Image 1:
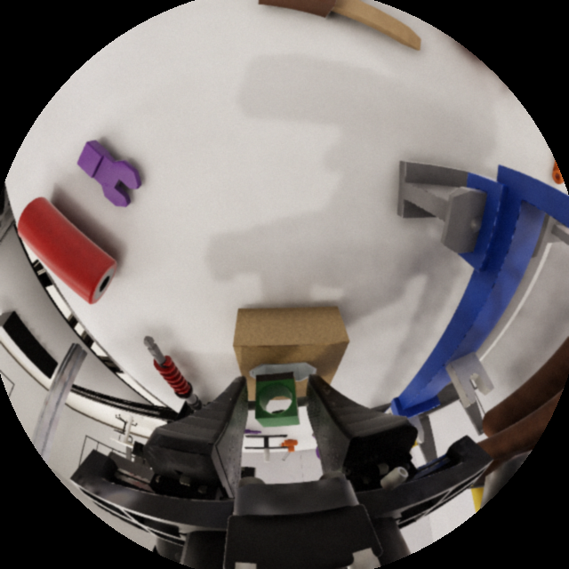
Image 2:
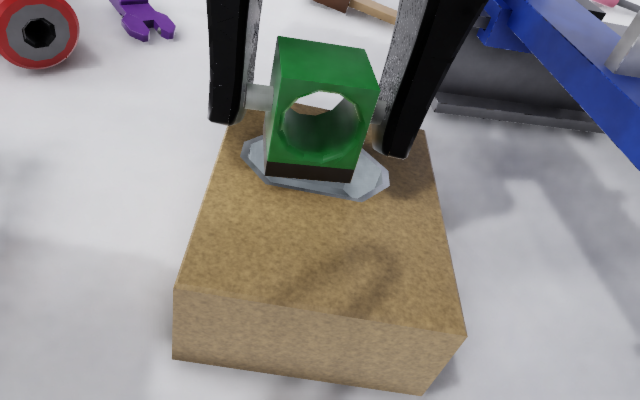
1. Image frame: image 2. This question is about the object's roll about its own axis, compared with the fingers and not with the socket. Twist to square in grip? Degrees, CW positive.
+9°

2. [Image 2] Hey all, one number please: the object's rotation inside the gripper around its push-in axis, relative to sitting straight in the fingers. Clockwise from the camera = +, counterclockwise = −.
-9°

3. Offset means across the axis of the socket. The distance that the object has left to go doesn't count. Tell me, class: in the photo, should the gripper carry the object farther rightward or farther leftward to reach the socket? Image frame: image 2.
It should carry it farther rightward.

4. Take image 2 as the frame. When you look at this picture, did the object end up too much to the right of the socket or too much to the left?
left

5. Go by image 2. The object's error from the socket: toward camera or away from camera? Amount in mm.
Toward camera, 3 mm.

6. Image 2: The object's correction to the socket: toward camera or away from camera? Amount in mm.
Away from camera, 3 mm.

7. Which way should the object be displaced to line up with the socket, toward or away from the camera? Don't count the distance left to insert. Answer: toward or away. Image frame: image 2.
away
